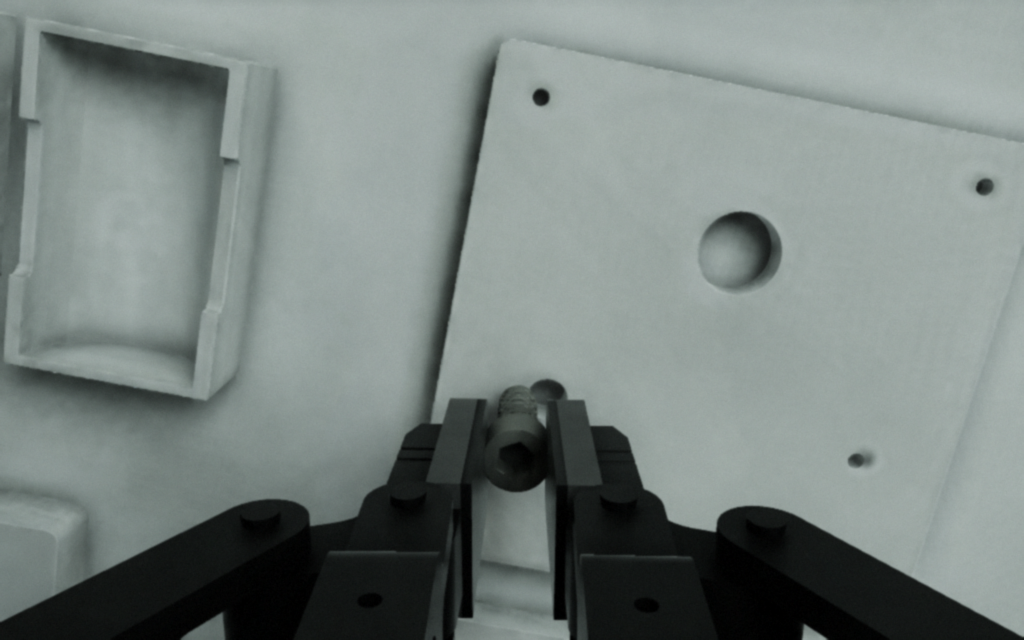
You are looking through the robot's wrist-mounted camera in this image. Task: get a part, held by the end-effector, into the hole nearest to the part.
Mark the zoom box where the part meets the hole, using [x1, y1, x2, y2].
[440, 340, 610, 510]
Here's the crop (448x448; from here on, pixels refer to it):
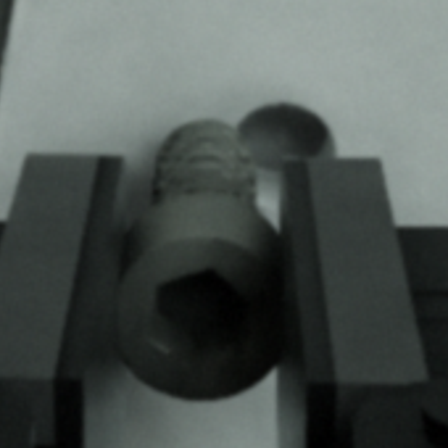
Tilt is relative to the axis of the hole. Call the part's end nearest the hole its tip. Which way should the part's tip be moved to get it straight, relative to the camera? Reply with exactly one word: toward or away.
away
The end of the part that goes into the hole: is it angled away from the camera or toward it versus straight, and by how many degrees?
Toward the camera, 3°
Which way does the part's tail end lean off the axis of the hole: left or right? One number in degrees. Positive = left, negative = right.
1
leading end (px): [206, 166]
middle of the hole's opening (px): [281, 156]
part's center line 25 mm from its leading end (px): [201, 302]
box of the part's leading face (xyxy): [155, 119, 256, 212]
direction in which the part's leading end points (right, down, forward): [0.02, -0.28, 0.96]
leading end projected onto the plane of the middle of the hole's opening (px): [206, 153]
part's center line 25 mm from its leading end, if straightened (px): [205, 284]
